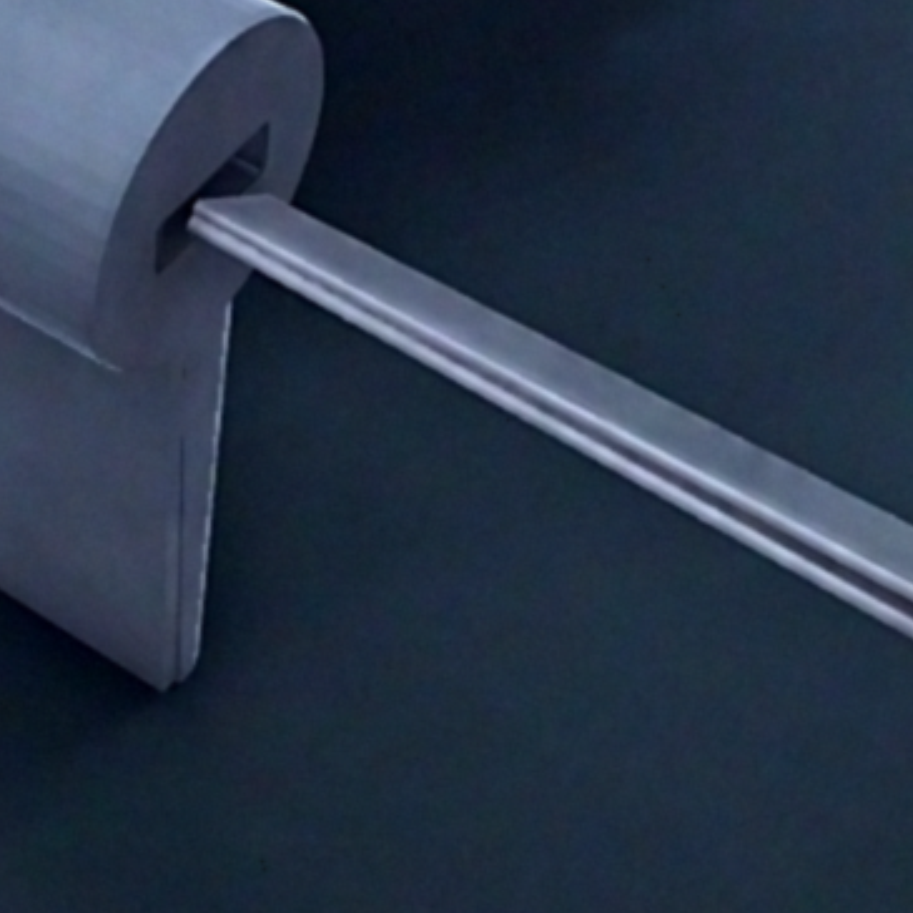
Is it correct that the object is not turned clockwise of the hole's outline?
No
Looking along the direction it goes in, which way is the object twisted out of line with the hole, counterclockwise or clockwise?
It's twisted 34° clockwise out of line.
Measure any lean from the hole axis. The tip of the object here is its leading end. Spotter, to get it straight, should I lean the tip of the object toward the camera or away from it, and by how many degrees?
Toward the camera, 5°
